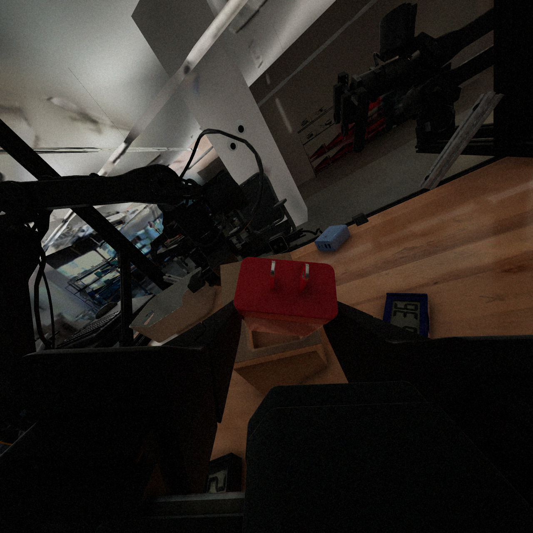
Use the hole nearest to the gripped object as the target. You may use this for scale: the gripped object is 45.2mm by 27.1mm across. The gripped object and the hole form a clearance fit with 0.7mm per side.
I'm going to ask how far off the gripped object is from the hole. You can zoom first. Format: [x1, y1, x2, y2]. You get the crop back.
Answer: [170, 190, 350, 370]
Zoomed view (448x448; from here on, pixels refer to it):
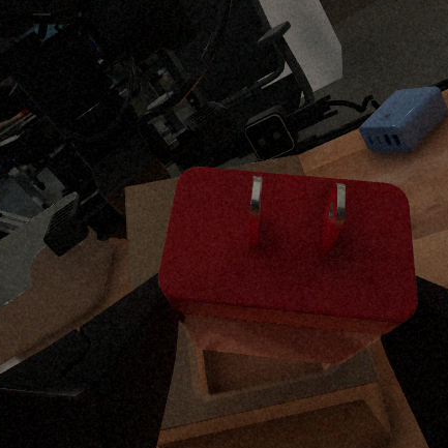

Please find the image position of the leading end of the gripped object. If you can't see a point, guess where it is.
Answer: (271, 309)

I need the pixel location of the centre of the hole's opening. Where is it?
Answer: (260, 340)

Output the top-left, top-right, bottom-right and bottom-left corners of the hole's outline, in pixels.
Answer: (191, 316), (311, 291), (334, 367), (202, 397)

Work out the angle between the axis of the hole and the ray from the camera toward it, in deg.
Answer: 16 deg

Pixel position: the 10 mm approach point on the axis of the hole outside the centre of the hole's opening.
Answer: (259, 332)

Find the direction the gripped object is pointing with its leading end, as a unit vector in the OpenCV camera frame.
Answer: [0.01, 0.48, 0.88]

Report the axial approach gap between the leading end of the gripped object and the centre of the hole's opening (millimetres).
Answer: 35.0 mm

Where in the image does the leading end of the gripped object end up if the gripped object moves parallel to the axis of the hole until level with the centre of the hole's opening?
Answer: (272, 343)

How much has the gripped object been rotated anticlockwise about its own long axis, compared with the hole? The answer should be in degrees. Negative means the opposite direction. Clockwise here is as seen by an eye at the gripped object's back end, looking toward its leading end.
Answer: -17

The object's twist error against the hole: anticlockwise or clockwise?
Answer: The twist error is clockwise.

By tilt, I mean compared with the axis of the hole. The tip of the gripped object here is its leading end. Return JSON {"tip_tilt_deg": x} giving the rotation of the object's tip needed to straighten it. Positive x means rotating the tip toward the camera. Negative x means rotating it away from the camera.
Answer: {"tip_tilt_deg": 6}

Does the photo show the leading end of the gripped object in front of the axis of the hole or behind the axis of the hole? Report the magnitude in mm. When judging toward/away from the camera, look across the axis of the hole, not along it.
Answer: In front, 0.9 mm

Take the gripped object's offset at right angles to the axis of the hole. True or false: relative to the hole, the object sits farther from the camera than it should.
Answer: False
